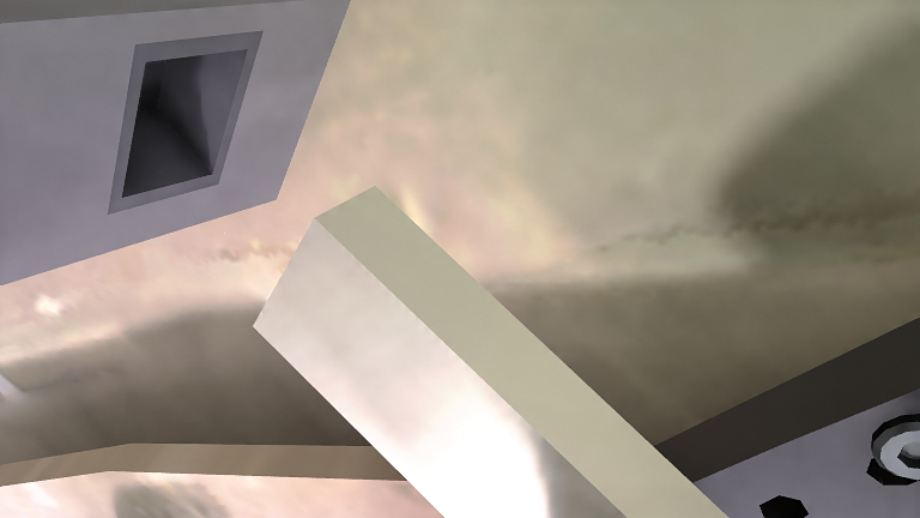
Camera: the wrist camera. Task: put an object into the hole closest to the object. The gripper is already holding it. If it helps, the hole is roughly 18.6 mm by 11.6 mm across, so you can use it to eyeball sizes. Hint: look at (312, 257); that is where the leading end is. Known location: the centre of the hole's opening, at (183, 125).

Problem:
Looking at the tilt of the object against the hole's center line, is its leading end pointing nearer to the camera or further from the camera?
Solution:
Nearer
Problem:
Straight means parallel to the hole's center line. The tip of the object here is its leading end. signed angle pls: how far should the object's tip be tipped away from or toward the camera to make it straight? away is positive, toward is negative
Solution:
+9°
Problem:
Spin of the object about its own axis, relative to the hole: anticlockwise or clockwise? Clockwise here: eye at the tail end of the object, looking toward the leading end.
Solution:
Clockwise
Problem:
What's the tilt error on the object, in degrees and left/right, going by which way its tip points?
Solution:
5° left
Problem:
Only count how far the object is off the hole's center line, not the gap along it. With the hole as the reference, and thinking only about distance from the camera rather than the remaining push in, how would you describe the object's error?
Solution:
Closer to the camera than the target
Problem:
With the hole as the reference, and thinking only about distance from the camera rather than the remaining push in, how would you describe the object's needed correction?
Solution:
Further from the camera
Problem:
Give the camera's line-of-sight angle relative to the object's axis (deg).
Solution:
75°
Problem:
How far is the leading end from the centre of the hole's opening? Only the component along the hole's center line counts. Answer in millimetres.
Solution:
23.2 mm
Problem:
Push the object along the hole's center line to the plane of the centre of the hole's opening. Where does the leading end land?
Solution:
(179, 100)
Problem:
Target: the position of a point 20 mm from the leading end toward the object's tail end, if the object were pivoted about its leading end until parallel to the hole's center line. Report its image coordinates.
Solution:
(448, 416)
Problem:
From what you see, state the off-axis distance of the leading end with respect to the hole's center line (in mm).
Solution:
3.9 mm
